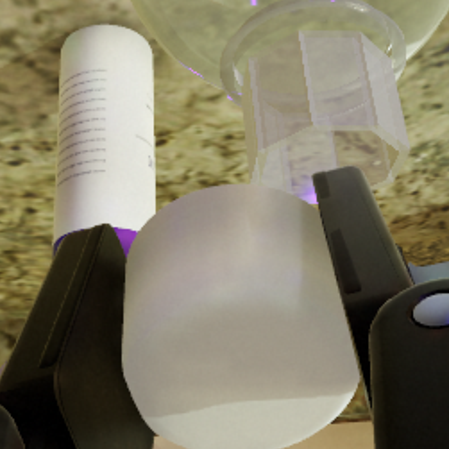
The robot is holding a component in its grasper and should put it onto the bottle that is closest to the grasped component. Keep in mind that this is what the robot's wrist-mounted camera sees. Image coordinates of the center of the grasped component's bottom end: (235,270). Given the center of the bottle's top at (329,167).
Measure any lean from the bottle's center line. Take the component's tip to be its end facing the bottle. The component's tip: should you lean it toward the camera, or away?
toward
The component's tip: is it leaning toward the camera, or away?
away
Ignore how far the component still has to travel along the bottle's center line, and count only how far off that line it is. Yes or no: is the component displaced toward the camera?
Yes
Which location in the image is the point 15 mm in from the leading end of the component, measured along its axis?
(242,357)
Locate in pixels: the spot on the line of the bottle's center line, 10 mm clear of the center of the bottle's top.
(340,232)
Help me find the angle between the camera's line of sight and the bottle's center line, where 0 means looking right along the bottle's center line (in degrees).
60°
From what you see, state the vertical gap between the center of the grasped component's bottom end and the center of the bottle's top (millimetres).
14 mm
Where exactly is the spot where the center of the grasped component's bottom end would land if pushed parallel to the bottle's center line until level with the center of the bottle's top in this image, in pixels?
(227,176)
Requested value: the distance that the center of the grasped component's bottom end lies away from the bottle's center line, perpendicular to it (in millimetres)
14 mm
